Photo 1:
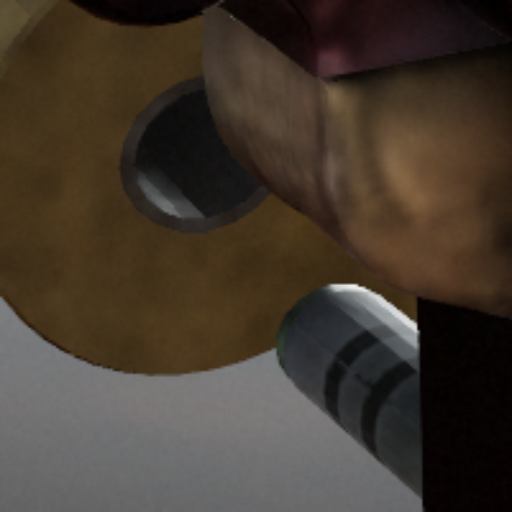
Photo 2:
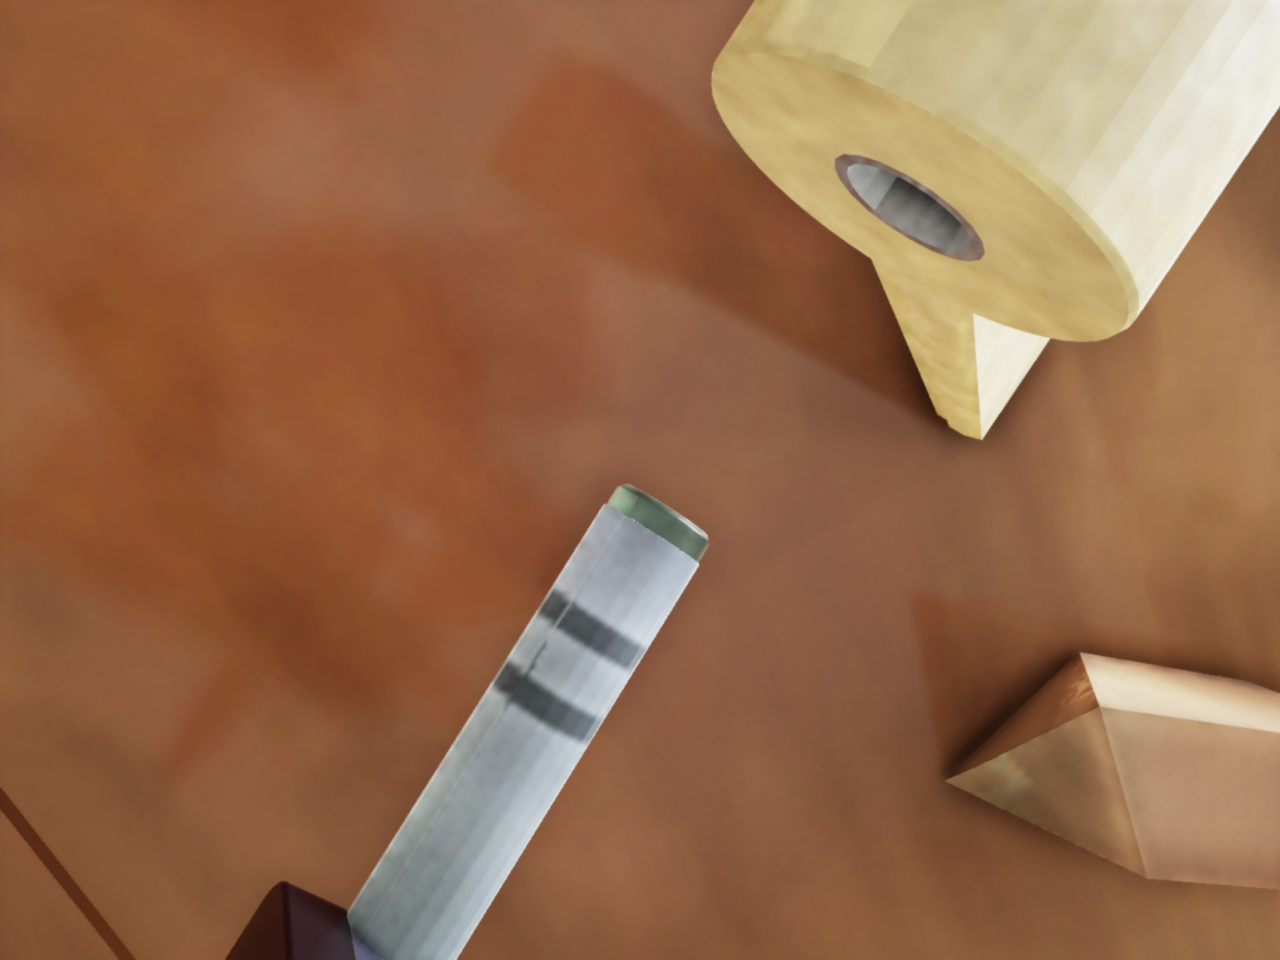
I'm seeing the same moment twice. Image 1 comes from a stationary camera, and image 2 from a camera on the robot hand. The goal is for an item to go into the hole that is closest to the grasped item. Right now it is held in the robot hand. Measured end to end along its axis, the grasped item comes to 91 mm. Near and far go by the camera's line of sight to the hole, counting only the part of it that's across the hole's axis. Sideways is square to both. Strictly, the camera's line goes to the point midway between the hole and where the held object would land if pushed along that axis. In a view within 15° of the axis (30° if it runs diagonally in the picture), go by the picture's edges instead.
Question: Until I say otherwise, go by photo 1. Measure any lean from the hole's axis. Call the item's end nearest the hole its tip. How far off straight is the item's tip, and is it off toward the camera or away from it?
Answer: 6°, away from the camera
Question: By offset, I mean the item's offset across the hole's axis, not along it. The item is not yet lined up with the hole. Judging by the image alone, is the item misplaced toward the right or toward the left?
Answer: Toward the left
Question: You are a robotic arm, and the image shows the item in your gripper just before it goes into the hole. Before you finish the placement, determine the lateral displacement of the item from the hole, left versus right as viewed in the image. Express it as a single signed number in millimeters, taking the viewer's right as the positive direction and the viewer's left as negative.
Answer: -2.2 mm
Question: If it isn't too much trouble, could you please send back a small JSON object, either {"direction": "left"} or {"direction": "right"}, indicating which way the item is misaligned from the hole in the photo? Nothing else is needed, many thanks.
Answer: {"direction": "left"}
